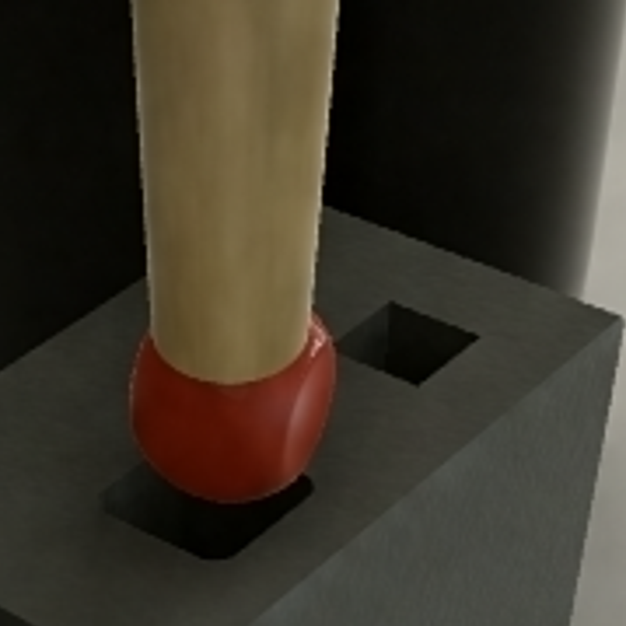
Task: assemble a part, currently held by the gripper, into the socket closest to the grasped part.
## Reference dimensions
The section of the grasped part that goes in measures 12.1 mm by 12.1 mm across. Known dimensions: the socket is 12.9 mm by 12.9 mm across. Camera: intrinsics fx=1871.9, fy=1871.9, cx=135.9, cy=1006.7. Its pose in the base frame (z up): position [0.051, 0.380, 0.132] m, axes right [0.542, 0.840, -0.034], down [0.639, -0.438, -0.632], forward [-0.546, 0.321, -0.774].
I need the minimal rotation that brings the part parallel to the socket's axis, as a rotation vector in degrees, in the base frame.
[-5, -7, 0]
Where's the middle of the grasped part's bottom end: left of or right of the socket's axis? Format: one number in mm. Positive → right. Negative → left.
+1.9
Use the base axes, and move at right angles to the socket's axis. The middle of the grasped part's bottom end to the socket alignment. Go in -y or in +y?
-y
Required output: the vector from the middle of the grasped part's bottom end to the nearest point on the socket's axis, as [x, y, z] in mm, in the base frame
[-0.6, -1.9, 0.0]
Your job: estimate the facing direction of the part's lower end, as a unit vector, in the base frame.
[-0.13, 0.08, -0.99]
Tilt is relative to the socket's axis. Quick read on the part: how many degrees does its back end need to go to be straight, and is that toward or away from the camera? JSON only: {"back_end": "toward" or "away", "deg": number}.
{"back_end": "away", "deg": 9}
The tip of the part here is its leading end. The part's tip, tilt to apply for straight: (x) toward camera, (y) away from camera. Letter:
x
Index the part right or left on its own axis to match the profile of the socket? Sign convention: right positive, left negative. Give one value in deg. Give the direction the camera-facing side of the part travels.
-14
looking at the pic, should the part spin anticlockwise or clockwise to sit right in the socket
clockwise
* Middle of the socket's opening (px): (205, 493)
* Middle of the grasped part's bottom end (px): (231, 460)
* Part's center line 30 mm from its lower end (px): (236, 87)
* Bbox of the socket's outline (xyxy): [85, 424, 325, 568]
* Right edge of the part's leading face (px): (309, 460)
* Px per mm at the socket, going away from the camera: 8.0
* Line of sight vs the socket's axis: 55°
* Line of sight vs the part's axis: 47°
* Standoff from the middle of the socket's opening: 2.4 mm
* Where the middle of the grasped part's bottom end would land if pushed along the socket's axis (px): (231, 488)
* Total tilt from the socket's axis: 9°
